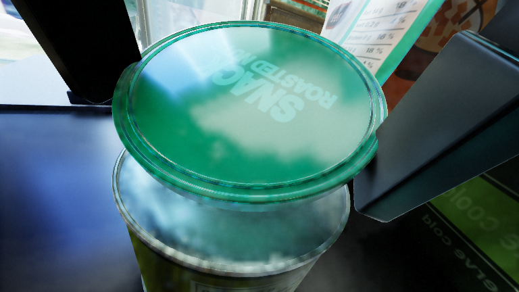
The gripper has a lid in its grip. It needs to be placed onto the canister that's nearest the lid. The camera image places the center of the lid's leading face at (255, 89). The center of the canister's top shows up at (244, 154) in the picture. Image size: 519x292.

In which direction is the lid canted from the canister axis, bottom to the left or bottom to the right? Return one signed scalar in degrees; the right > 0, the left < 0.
7
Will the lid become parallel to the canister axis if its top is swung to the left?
No
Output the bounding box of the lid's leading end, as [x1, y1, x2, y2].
[122, 32, 376, 211]
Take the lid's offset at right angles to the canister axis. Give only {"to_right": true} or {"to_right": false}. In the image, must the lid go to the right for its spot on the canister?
{"to_right": true}
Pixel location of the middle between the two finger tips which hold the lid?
(227, 156)
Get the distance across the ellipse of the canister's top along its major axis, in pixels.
242 px
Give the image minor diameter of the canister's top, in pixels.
156 px
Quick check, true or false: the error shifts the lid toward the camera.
False
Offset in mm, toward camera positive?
-6.4 mm
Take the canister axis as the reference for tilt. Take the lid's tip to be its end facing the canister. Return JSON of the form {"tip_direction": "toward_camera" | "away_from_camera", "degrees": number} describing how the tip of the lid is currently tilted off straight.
{"tip_direction": "away_from_camera", "degrees": 24}
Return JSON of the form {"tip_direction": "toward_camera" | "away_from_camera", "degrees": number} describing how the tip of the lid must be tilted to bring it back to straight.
{"tip_direction": "toward_camera", "degrees": 24}
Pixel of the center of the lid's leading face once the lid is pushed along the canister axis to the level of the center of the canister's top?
(244, 145)
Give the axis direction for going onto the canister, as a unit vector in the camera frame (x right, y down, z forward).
[-0.20, 0.83, 0.52]
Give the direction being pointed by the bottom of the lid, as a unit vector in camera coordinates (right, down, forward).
[-0.06, 0.56, 0.83]
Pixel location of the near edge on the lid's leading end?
(240, 211)
